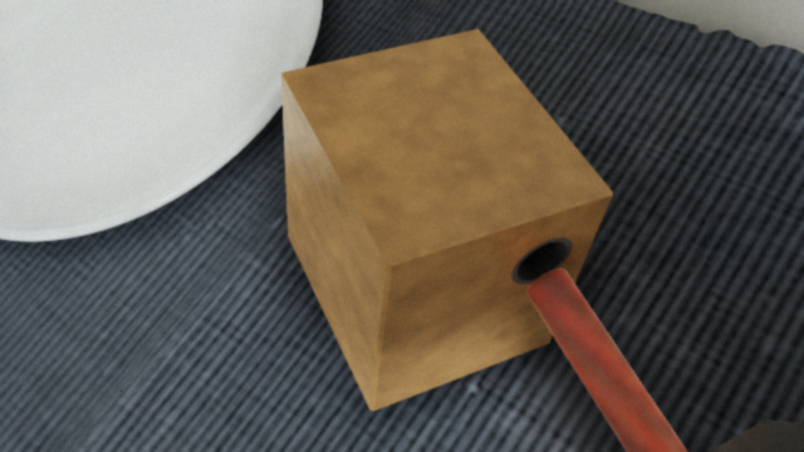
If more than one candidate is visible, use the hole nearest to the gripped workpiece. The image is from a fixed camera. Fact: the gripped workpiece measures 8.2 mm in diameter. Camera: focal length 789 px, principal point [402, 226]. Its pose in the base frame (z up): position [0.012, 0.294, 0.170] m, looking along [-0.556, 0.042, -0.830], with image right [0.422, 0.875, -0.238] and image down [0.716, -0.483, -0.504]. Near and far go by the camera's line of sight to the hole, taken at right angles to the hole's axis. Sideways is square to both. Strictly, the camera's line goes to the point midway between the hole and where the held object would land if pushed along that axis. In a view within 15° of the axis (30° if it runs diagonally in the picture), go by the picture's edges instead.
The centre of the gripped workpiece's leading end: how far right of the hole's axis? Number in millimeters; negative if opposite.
-1.5
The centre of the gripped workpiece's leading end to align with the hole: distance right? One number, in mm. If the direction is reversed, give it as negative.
+1.5
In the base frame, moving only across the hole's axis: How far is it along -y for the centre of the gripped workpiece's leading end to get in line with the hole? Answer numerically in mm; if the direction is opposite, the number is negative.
-1.5
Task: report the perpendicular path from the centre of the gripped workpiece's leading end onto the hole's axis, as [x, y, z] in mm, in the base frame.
[0.0, 1.5, 0.3]
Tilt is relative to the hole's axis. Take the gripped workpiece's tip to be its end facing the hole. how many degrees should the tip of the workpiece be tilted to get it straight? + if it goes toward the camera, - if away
-7°
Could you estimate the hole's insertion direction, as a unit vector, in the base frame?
[-1.00, 0.00, 0.00]
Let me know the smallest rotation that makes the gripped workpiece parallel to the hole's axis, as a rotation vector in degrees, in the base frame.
[0, -7, 0]
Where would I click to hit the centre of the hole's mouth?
[542, 261]
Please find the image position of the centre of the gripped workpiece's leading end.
[545, 281]
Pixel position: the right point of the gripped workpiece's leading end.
[564, 268]
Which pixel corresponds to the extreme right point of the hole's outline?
[566, 245]
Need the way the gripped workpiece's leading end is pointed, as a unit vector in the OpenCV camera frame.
[-0.44, -0.78, 0.45]
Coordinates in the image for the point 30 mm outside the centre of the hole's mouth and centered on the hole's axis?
[638, 398]
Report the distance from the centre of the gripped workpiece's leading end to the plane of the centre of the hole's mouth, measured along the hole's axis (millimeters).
3.6
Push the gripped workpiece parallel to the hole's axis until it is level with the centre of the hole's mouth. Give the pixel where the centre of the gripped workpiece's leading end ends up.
[535, 266]
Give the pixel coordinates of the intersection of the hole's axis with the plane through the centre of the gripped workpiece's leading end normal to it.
[552, 276]
